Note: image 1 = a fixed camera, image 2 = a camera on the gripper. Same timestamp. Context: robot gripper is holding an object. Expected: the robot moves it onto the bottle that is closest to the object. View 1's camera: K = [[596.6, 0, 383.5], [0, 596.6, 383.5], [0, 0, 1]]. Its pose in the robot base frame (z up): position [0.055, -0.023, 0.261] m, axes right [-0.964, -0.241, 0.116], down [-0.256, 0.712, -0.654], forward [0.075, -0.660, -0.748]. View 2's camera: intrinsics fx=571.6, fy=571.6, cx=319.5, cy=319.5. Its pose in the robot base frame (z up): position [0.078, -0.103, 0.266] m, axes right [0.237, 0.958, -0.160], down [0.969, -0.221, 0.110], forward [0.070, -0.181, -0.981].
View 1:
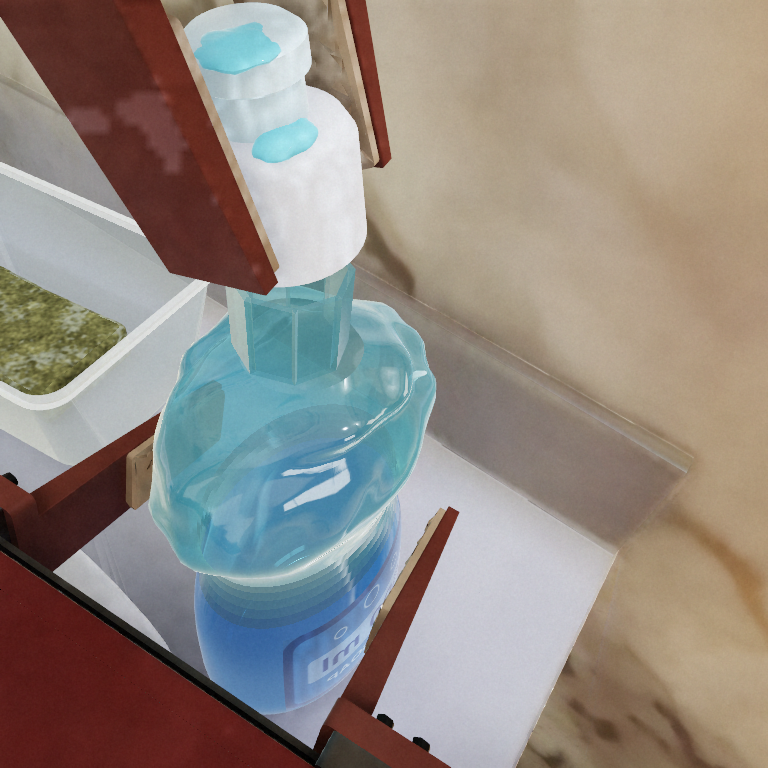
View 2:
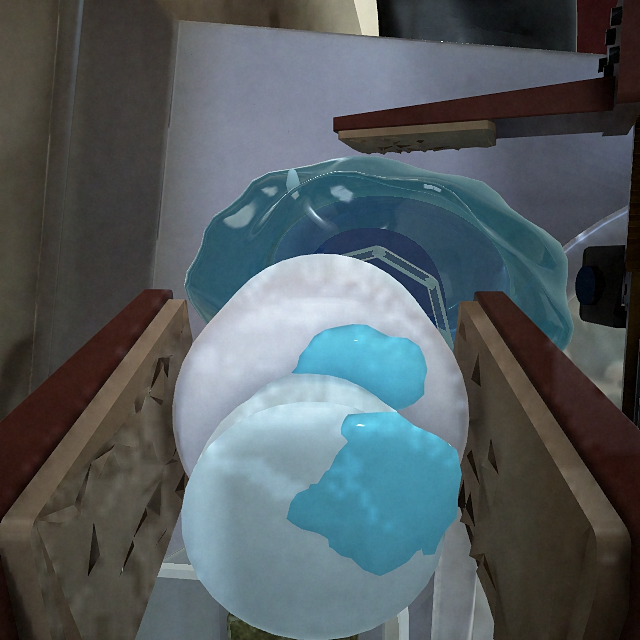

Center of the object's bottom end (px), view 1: (289, 232)
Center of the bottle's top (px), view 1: (291, 269)
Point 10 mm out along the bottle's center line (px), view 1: (291, 226)
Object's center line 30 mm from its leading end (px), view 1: (257, 81)
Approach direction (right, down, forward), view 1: [-0.12, 0.65, 0.75]
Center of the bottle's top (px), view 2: (362, 335)
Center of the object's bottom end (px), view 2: (322, 366)
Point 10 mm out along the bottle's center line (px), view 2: (355, 346)
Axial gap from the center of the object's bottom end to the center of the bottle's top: 4.2 mm
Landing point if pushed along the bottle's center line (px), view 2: (327, 361)
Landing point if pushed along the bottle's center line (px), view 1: (289, 249)
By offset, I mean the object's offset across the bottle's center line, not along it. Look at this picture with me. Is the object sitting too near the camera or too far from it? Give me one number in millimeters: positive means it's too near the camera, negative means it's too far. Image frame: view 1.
-6.4 mm
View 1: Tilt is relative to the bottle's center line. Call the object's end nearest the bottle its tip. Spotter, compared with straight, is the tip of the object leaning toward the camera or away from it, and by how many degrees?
Away from the camera, 3°
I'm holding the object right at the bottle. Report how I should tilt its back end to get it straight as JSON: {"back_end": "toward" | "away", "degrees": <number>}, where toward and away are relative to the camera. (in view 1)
{"back_end": "away", "degrees": 3}
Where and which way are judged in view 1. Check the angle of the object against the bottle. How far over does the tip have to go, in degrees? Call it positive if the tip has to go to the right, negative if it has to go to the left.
-9°
